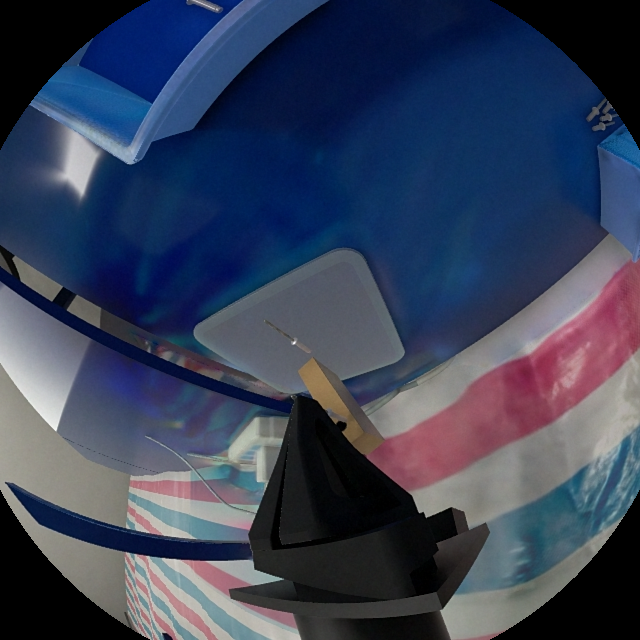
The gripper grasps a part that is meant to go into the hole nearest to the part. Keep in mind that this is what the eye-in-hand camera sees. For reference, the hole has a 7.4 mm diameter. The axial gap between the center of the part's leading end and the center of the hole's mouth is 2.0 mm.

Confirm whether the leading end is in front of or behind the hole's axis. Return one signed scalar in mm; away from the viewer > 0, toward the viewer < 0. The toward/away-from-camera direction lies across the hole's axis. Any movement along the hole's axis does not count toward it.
-3.3
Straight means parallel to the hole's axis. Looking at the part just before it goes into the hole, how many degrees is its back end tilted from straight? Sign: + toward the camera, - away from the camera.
-12°
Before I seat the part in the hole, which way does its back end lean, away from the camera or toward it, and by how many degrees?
Away from the camera, by 12 degrees.
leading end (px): (346, 420)
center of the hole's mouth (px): (341, 425)
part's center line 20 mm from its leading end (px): (325, 411)
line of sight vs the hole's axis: 32°
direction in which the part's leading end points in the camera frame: [0.69, 0.52, 0.50]
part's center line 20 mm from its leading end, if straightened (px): (330, 413)
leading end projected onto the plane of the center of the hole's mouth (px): (347, 421)
